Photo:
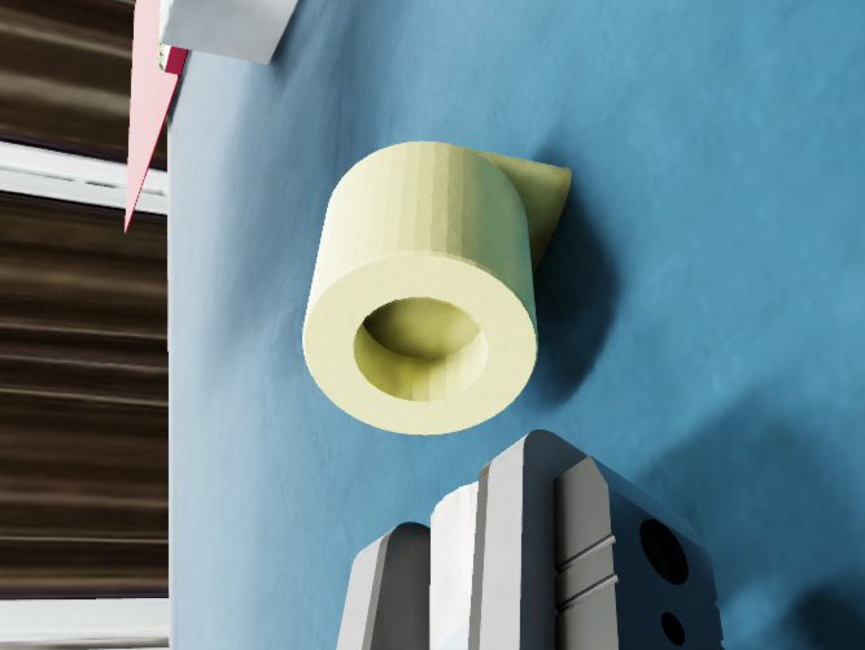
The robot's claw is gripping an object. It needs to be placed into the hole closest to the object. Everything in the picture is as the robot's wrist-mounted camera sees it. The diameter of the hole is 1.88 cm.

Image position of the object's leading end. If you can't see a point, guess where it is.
(500, 519)
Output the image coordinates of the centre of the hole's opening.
(420, 351)
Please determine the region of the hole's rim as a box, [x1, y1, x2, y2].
[353, 297, 488, 401]
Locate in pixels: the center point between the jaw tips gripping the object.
(508, 579)
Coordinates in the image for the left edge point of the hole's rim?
(352, 351)
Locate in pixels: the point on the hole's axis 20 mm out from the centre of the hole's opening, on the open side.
(415, 453)
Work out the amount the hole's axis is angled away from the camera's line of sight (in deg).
39
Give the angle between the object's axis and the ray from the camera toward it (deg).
55
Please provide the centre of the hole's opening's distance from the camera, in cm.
13.8 cm
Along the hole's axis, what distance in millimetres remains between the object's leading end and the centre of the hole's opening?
33.3 mm
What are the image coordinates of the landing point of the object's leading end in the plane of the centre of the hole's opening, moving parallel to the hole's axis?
(493, 335)
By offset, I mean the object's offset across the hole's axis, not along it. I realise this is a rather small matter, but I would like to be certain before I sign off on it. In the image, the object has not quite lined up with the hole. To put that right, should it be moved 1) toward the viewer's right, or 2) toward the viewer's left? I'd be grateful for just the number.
2
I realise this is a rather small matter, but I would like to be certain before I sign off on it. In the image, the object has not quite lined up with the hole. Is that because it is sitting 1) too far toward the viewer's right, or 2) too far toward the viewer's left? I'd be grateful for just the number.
1
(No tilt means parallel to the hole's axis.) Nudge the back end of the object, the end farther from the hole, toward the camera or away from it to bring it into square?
Toward the camera
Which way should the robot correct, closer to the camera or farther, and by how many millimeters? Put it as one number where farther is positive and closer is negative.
+2.9 mm
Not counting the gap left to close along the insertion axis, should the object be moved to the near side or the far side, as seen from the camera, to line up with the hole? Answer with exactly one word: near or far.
far
